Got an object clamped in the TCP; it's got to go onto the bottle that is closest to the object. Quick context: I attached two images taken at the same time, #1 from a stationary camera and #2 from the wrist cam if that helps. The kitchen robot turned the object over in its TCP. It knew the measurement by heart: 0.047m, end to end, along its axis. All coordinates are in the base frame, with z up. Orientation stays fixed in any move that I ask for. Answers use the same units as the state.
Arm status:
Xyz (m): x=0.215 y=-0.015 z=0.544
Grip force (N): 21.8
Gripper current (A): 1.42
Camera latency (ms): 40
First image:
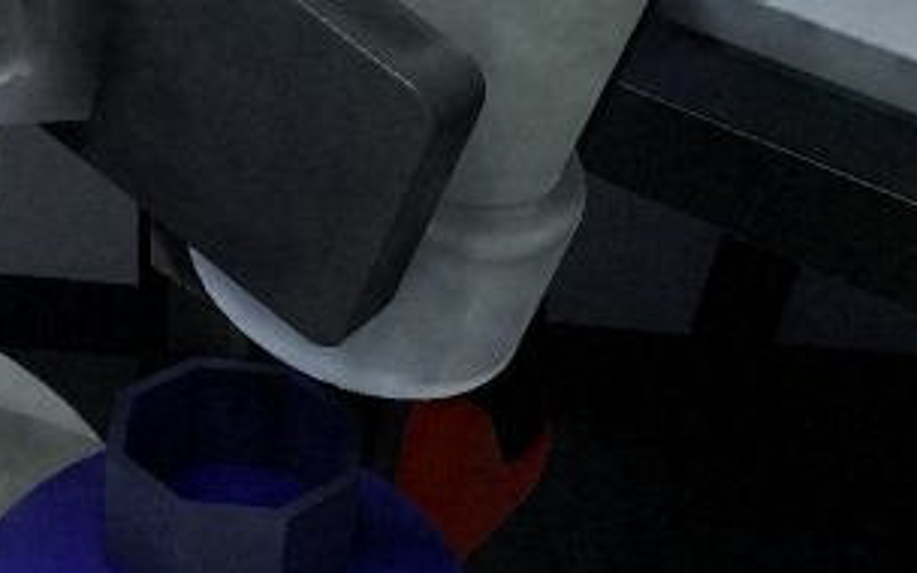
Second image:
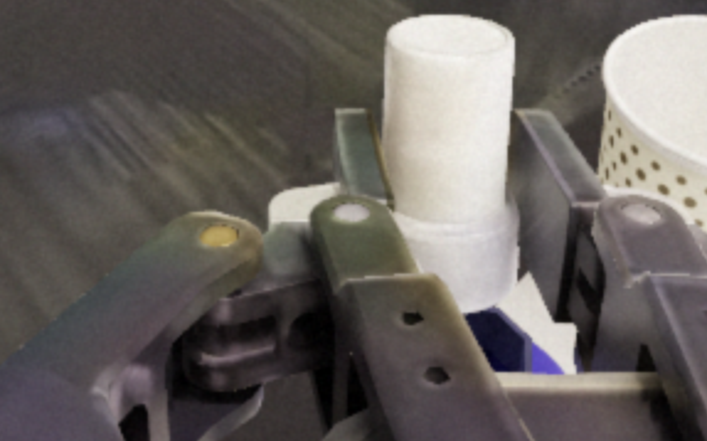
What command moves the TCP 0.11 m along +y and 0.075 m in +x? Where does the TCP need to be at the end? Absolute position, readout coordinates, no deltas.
x=0.290 y=0.095 z=0.544
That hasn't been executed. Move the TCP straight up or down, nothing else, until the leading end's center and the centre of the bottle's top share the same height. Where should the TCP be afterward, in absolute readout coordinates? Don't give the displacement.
x=0.215 y=-0.015 z=0.528
